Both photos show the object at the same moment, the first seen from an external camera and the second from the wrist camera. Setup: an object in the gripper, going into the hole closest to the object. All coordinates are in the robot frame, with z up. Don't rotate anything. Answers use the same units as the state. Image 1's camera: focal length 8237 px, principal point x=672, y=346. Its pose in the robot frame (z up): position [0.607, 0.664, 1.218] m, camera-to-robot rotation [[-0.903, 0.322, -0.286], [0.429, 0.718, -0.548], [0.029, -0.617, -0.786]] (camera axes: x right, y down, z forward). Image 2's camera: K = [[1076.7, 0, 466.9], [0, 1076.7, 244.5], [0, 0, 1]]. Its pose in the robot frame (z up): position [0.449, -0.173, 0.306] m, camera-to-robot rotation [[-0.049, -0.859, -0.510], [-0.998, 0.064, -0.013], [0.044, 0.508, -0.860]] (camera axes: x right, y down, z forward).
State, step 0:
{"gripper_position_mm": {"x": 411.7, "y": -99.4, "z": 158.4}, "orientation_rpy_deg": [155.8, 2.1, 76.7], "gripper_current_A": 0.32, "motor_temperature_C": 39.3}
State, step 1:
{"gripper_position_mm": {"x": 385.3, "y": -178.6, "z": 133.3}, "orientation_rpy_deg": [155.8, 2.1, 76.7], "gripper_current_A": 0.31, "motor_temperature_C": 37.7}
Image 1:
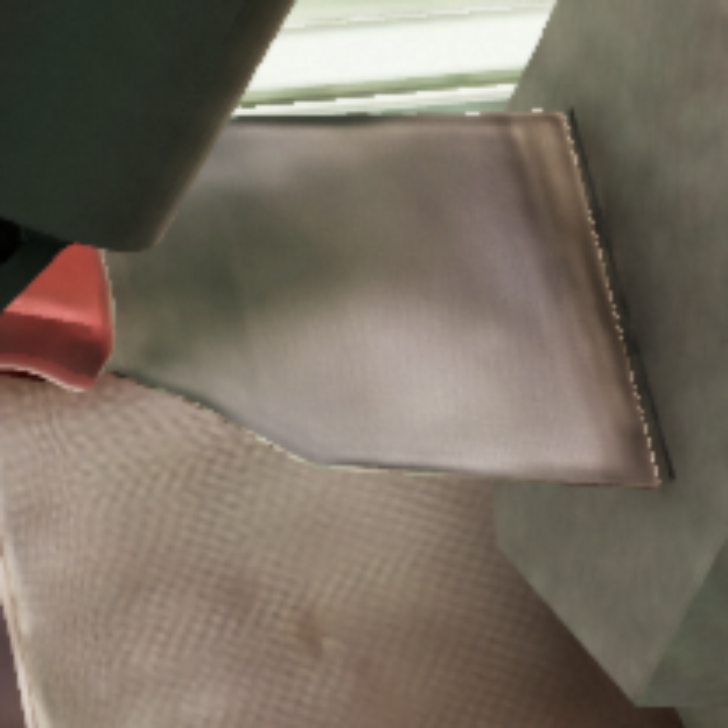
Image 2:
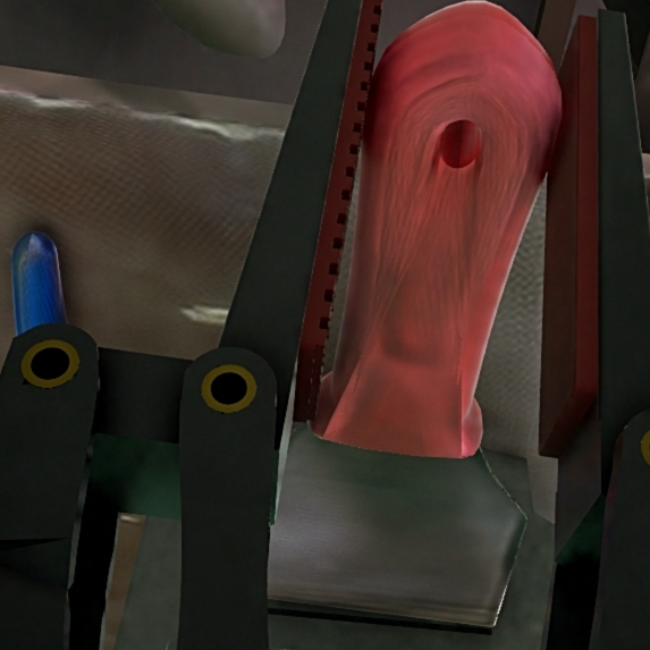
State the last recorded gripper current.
0.31 A
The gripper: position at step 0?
{"x": 411.7, "y": -99.4, "z": 158.4}
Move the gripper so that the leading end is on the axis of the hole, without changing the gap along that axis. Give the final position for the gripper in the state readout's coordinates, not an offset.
{"x": 384.7, "y": -177.5, "z": 136.0}
